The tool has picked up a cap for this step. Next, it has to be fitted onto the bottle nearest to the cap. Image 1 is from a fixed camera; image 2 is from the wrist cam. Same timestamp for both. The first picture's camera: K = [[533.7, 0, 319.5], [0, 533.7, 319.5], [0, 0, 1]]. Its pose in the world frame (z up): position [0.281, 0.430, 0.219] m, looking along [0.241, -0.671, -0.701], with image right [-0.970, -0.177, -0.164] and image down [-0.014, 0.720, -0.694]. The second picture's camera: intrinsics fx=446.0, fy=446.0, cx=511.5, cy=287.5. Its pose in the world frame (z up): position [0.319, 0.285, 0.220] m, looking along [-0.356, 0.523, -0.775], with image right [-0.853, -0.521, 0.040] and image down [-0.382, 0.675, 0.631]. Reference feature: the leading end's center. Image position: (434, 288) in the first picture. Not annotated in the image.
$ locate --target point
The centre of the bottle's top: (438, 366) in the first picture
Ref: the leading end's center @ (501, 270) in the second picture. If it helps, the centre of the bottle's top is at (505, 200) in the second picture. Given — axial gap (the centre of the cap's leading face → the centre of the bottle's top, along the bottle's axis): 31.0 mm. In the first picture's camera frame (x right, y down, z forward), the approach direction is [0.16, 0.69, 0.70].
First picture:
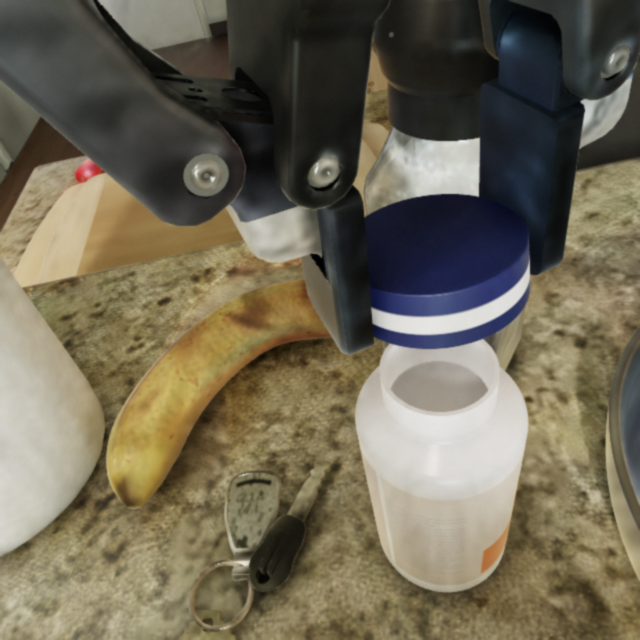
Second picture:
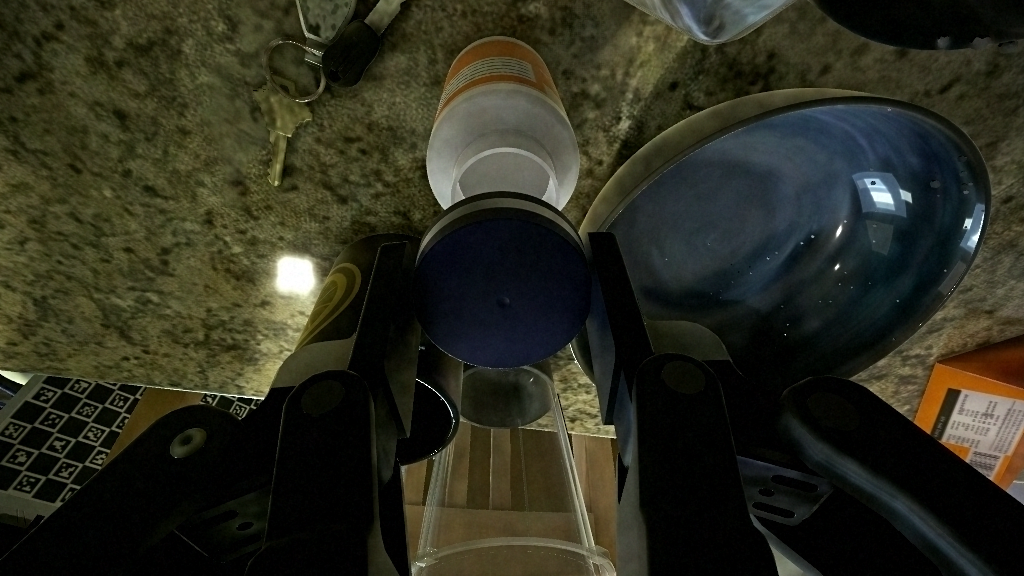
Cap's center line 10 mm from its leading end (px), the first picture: (431, 251)
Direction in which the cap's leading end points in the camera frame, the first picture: [0.21, 0.76, 0.62]
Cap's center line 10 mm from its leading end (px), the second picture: (502, 293)
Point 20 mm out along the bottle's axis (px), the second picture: (507, 238)
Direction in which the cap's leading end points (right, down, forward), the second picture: [-0.04, -0.54, 0.84]
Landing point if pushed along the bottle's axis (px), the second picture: (499, 206)
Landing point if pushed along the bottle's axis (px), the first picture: (436, 374)
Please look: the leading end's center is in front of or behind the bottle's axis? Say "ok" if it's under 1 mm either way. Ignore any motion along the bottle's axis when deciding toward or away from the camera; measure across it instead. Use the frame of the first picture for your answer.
In front
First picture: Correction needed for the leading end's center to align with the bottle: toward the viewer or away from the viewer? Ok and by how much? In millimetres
2.6 mm away
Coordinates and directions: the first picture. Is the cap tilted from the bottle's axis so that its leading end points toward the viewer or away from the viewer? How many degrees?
5° toward
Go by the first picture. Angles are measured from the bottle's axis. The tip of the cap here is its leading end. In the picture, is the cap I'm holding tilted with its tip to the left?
No
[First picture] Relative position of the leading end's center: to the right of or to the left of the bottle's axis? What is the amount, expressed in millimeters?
0.5 mm left
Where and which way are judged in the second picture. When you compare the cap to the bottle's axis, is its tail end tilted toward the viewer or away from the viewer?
Toward
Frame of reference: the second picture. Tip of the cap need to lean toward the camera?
Yes
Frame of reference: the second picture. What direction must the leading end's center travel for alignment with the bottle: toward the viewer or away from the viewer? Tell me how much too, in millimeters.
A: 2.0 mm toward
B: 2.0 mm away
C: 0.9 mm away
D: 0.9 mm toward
A
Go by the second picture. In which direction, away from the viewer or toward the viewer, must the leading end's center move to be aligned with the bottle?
Toward
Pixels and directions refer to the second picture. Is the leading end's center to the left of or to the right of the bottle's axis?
Left
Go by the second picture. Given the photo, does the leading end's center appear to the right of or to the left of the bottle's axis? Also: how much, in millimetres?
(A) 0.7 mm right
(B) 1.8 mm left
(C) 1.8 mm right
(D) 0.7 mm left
B
